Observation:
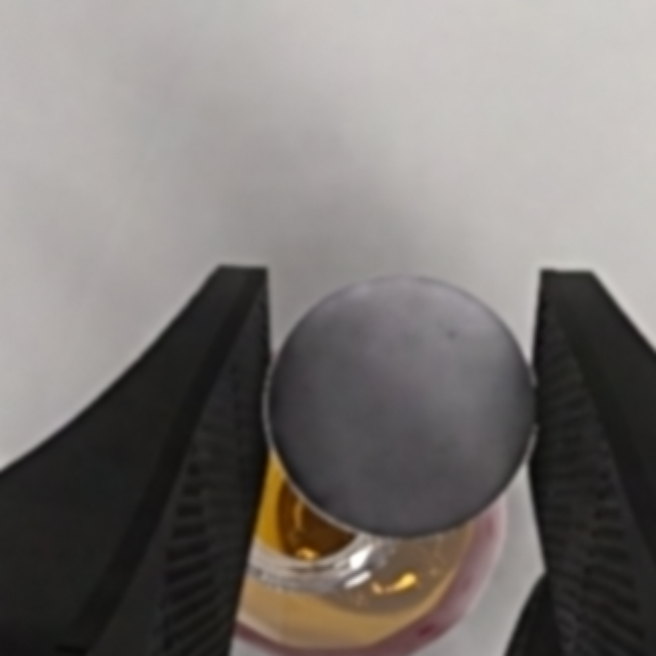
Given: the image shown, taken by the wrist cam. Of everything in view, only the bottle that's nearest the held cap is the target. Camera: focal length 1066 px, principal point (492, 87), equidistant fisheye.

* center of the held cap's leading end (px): (403, 416)
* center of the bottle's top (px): (293, 483)
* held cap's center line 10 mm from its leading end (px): (400, 406)
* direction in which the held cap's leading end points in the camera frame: [-0.05, 0.41, 0.91]
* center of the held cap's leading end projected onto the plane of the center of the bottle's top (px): (405, 428)
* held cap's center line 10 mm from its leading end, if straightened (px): (401, 405)

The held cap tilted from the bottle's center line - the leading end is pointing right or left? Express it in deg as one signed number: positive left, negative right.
0

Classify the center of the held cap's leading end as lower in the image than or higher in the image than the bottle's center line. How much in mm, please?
7.9 mm higher

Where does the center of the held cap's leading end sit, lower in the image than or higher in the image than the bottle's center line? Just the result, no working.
higher
